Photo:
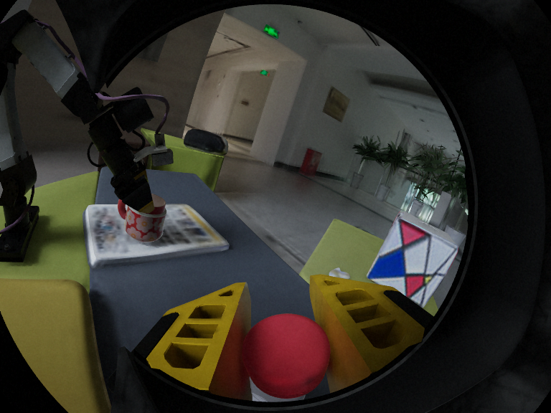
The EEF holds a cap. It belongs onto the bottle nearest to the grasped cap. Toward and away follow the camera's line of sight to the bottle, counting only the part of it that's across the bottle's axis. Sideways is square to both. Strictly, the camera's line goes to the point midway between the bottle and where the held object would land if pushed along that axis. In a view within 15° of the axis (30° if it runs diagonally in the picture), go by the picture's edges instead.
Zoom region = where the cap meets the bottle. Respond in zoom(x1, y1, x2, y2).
zoom(230, 283, 360, 413)
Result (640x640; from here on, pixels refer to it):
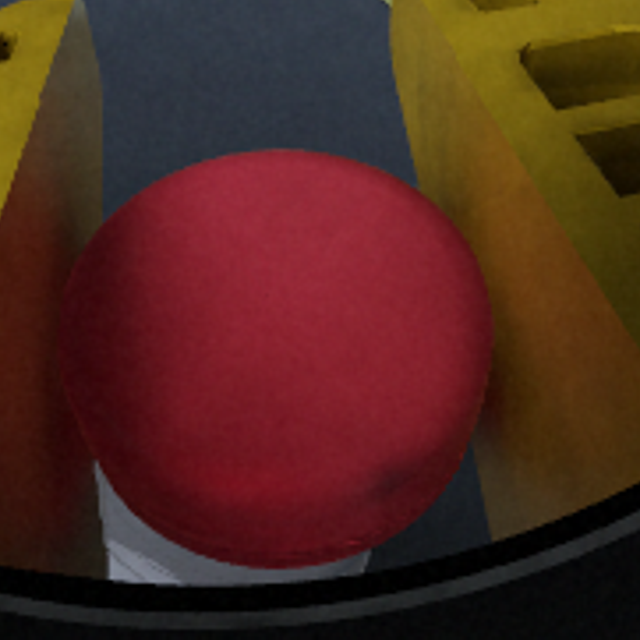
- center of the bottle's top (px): (254, 436)
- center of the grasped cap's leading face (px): (280, 397)
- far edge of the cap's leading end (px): (360, 256)
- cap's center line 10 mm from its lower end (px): (276, 346)
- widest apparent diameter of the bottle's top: 326 px
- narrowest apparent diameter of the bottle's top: 256 px
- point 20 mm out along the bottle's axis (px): (341, 311)
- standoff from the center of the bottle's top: 0.7 cm
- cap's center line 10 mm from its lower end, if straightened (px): (325, 332)
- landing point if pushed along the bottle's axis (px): (252, 436)
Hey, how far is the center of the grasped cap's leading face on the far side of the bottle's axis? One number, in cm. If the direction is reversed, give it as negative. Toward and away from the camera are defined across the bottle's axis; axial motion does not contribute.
0.0
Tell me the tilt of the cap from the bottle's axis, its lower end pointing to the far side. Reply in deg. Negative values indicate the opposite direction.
18
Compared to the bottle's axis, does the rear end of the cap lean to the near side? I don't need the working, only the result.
yes
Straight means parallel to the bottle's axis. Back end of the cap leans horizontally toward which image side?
Left
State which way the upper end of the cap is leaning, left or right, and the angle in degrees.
Left, 14 degrees
